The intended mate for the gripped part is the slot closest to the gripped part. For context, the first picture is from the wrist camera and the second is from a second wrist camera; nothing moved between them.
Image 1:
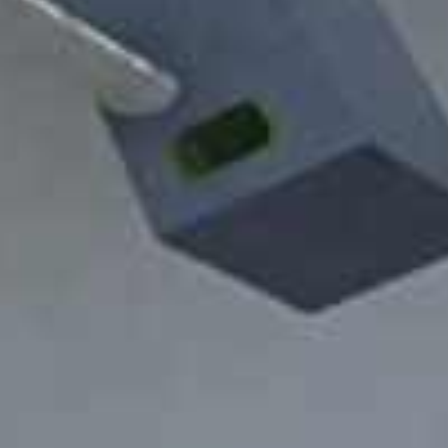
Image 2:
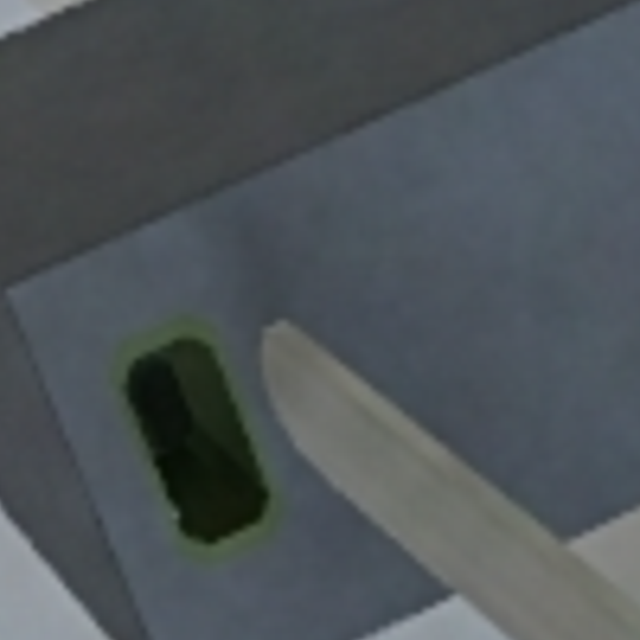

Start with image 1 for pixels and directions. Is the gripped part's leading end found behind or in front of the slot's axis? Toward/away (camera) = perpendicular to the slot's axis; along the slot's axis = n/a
behind

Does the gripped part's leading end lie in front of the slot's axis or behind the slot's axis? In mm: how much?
5.0 mm behind

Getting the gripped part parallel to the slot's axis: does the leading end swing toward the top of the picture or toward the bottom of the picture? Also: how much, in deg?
1° up

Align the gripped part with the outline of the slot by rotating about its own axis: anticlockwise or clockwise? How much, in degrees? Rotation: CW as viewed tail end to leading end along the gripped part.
4° anticlockwise

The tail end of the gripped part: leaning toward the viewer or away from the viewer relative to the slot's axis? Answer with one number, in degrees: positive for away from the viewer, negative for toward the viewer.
+1

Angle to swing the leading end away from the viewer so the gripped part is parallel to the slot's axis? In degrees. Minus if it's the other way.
+1
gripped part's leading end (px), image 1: [156, 102]
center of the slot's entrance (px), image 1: [221, 139]
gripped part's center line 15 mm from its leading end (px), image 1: [83, 59]
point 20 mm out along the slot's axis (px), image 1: [126, 86]
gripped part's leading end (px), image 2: [280, 377]
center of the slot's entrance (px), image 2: [197, 441]
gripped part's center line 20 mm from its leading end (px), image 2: [430, 504]
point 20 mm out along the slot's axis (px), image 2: [330, 573]
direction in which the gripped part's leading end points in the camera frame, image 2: [-0.36, -0.32, 0.88]
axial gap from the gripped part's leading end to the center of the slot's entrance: 4.6 mm
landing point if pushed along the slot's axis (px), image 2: [250, 350]
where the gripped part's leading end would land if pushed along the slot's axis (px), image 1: [177, 114]
